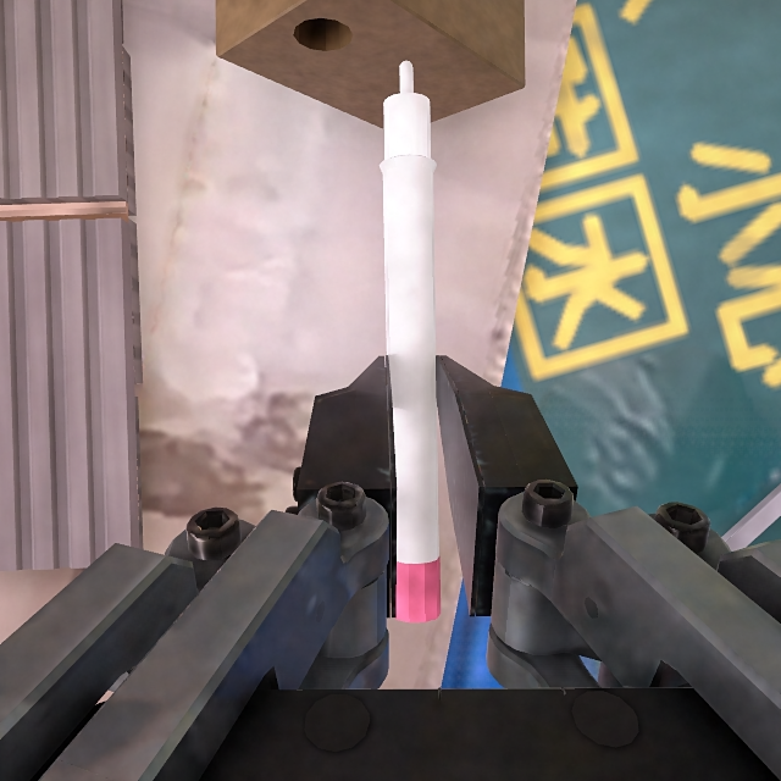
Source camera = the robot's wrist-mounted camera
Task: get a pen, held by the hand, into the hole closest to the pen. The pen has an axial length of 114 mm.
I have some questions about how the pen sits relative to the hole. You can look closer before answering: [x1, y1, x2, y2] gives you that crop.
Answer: [290, 0, 640, 350]
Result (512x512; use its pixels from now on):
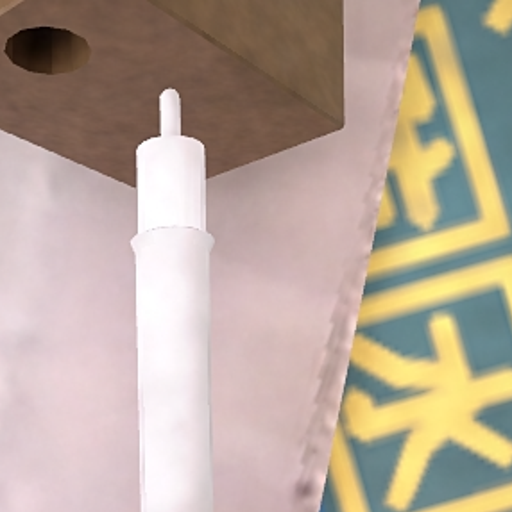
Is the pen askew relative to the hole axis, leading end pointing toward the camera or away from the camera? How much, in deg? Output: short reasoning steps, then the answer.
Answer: If it were straight, the pen would be seen about 63° from end-on
It's seen about 64° from end-on
Its tail end leans 64 - 63 = 1° away from the camera, so its leading end points toward the camera
Answer: Toward, 1°
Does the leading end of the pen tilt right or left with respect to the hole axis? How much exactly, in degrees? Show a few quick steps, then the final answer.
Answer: Leading end at (169,89)
50 mm back along its center line: (176,446)
If it were straight, that would be at (173,445)
The difference has a component of 3.2 px right
At about 7.12 px/mm, that's 3.2 / 7.12 = 0.4 mm
Its tail end leans asin(0.4 / 50) = 0° that way
Answer: 0°
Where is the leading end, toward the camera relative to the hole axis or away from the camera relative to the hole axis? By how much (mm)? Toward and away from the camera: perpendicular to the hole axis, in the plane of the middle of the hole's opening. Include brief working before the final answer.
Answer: Leading end at (169,89), hole at (48,51)
Gap along the axis ≈ 7.7 mm
Pushed straight in, it lands at (169,35)
Its miss has a component of 17.6 px toward the camera
Scale that way ≈ 3.96 px/mm
Offset = 17.6 / 3.96 = 4.4 mm
Answer: Toward, 4.4 mm
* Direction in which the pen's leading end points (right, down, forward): [-0.02, -1.00, -0.02]
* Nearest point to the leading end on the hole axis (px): (48,104)
